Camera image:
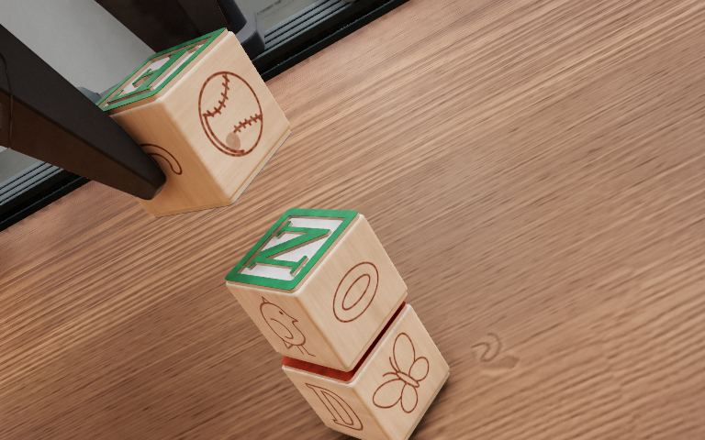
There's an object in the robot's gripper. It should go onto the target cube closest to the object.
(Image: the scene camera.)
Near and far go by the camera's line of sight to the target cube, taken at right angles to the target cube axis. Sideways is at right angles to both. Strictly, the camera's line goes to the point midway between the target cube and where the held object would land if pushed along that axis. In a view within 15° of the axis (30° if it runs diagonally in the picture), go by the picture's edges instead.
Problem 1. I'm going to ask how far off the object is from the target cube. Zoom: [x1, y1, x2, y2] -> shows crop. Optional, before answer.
[90, 0, 480, 390]
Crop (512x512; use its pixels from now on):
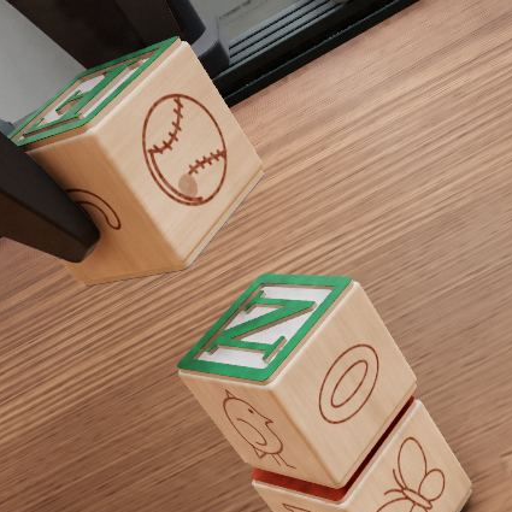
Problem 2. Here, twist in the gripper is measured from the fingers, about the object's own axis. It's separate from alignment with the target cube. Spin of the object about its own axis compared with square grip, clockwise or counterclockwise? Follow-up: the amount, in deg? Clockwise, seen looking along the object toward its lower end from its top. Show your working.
Across its lower end, its midline runs from (131,279) to (213,184)
Square in the fingers, that would run from (122,280) to (224,182)
So it's rolled about 12° counterclockwise
Answer: Counterclockwise, 12°
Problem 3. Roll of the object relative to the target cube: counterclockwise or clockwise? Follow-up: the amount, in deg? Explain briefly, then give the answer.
Across its lower end, its midline runs from (131,279) to (213,184)
Matched to the target cube, that would run from (122,280) to (223,182)
So it's rolled about 11° counterclockwise
Answer: Counterclockwise, 11°
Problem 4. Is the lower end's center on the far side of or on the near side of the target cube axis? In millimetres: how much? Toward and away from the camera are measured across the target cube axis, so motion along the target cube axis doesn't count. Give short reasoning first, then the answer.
Lower end at (174,229), target cube at (262,322)
Gap along the axis ≈ 24.9 mm
Pushed straight on, it lands at (243,326)
Its miss has a component of 7.6 px to the far side
Scale that way ≈ 2.31 px/mm
Offset = 7.6 / 2.31 = 3.3 mm
Answer: Far side, 3.3 mm
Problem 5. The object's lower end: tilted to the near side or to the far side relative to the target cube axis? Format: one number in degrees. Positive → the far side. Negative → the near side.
-1
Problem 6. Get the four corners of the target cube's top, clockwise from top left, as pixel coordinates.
(260,272), (354,275), (264,382), (173,367)
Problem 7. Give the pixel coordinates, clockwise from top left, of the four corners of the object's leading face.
(164,196), (268,171), (187,270), (81,288)
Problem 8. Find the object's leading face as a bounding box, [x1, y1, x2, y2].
[81, 171, 268, 288]
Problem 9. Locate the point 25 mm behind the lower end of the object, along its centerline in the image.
(97,118)
